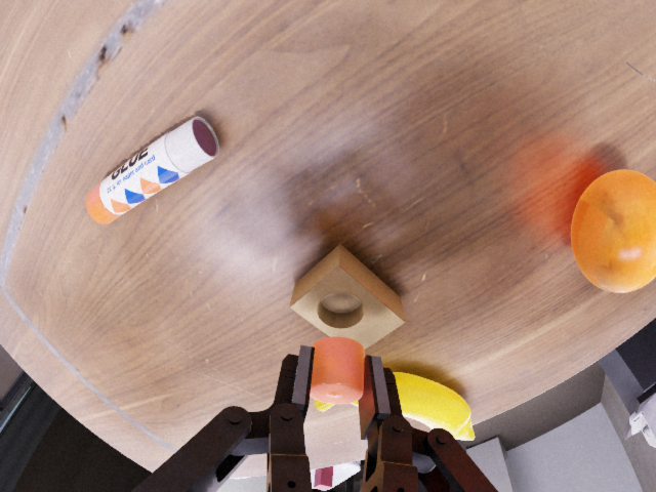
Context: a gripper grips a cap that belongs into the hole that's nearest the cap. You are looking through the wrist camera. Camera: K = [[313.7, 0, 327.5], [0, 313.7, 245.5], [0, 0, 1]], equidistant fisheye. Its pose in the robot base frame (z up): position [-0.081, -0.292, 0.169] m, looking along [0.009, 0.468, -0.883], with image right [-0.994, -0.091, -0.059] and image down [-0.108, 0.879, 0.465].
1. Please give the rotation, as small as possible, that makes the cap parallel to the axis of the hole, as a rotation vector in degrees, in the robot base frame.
[12, 0, 0]
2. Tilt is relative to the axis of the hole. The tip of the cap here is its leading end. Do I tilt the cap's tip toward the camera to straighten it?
No.
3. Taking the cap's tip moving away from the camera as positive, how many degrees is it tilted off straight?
-12.2°
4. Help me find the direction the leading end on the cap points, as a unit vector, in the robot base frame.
[-0.01, -0.21, -0.98]
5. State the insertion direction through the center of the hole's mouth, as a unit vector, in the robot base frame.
[0.00, 0.00, -1.00]
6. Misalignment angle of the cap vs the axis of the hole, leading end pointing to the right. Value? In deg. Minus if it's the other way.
1.3
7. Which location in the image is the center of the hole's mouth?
(340, 311)
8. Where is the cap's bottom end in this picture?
(338, 350)
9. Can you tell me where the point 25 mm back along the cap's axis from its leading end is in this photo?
(334, 395)
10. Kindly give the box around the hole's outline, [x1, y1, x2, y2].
[317, 292, 364, 328]
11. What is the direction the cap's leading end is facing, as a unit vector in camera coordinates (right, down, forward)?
[0.08, -0.64, 0.76]
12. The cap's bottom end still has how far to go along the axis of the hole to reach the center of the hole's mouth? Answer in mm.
32.3 mm
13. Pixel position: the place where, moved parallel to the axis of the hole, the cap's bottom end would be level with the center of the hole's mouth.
(339, 311)
